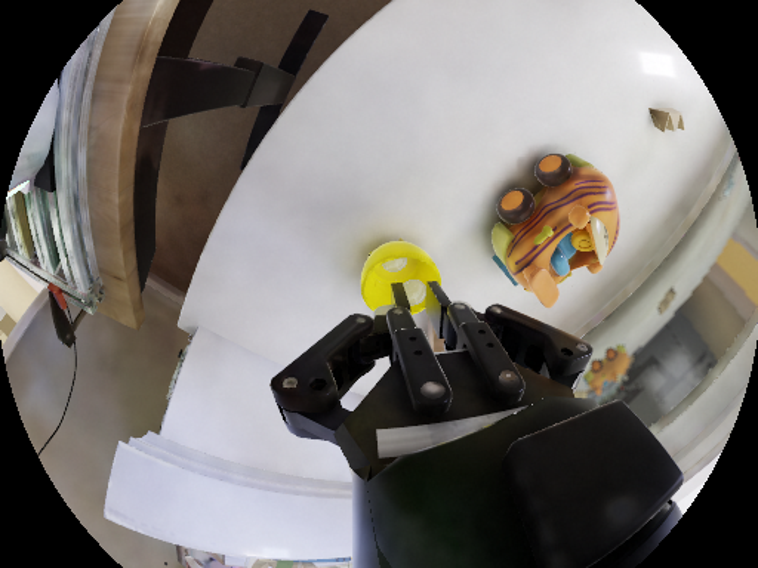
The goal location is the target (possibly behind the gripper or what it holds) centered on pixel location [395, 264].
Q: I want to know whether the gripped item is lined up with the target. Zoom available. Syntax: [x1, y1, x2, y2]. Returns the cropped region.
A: [340, 190, 490, 340]
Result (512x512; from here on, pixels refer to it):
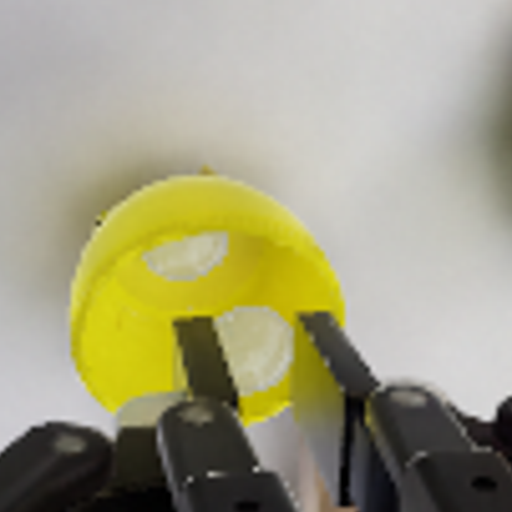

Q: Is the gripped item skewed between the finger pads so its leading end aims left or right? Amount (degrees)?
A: Unclear from this view: somewhere between 26° left and 6° right. I'd look again from closer, or from another side.

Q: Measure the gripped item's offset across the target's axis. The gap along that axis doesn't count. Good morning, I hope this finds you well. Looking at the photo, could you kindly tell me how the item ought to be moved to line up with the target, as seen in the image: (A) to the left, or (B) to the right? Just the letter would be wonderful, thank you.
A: A

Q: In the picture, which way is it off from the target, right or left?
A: right

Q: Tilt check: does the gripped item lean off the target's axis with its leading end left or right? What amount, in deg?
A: Right, 1°

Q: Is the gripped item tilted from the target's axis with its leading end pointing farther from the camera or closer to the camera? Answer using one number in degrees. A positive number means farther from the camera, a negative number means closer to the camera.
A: 3
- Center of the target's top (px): (188, 256)
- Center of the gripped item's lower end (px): (244, 343)
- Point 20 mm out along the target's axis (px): (203, 310)
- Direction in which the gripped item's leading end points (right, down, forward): [-0.07, -0.58, 0.81]
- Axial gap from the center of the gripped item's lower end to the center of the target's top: 33.8 mm
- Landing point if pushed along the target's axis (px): (214, 246)
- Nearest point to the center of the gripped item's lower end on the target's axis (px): (214, 353)
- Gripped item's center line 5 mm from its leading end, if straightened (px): (249, 359)
